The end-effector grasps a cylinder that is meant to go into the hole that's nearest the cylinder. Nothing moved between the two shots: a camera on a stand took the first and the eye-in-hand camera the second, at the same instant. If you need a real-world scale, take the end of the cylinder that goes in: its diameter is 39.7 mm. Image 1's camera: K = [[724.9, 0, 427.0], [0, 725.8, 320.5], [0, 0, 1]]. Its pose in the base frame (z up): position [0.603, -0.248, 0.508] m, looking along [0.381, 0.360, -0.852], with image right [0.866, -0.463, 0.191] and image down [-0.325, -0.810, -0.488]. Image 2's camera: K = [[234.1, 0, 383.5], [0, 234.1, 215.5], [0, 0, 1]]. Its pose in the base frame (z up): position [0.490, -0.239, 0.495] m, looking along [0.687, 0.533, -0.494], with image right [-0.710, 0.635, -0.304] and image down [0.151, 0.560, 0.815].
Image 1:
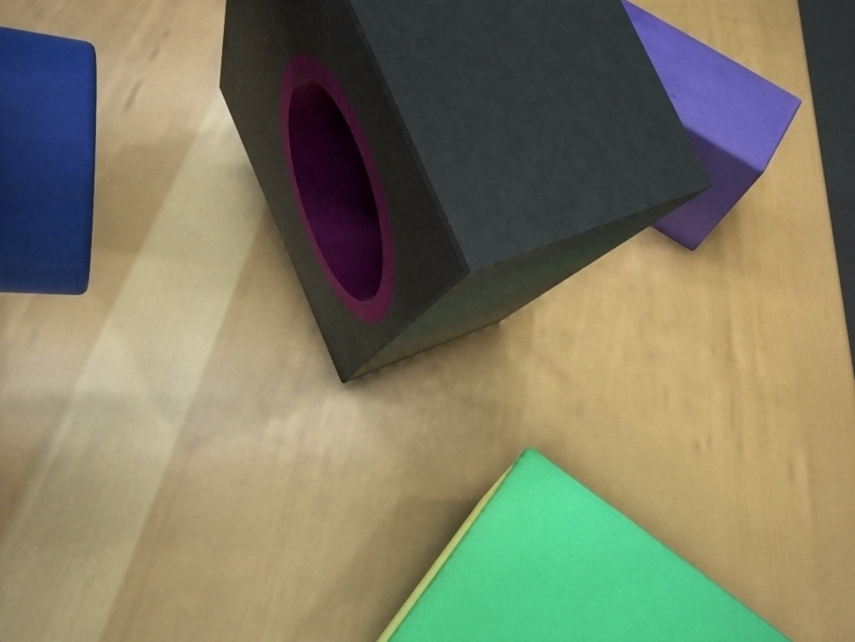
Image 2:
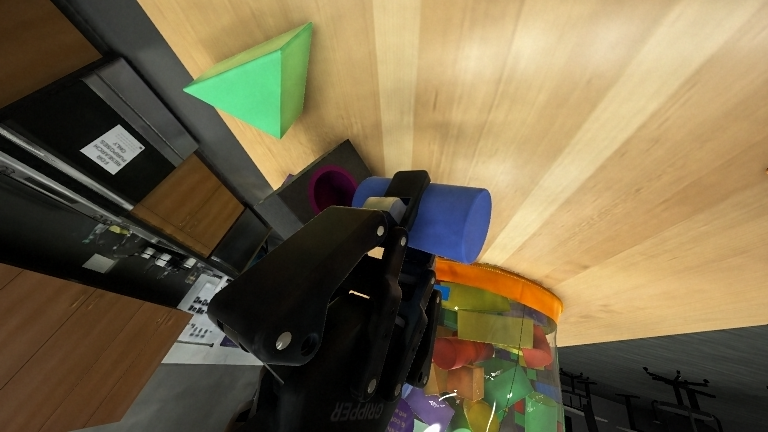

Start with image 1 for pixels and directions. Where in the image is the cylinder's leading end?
[91, 172]
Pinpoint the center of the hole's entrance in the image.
[331, 195]
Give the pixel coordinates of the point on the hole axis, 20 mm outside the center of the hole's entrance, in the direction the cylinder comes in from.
[231, 223]
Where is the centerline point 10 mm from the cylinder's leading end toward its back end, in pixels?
[20, 164]
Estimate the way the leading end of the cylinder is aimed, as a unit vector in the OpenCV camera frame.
[0.89, 0.03, 0.45]
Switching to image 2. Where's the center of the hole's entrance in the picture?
[337, 196]
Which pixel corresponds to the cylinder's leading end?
[371, 204]
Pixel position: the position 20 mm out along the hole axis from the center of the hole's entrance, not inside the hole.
[352, 190]
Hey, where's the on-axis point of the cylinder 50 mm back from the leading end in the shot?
[435, 219]
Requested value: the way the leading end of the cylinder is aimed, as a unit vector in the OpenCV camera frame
[-0.77, -0.20, 0.61]
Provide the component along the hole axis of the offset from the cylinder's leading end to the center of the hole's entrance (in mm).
39.8 mm
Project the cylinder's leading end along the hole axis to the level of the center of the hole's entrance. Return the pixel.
[338, 213]
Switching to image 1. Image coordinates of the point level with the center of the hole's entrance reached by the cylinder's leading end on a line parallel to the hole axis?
[318, 118]
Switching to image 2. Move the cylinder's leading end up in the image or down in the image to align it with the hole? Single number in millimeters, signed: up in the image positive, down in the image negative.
14.2
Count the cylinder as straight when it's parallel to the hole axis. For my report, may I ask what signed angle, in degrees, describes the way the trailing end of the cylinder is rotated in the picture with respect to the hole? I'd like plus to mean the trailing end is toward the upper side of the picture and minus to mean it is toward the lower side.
-21°
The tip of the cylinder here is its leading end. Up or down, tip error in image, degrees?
Up 21°
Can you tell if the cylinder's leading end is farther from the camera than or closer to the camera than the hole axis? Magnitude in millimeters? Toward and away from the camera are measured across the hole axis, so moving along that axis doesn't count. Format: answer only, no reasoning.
closer, 4.5 mm
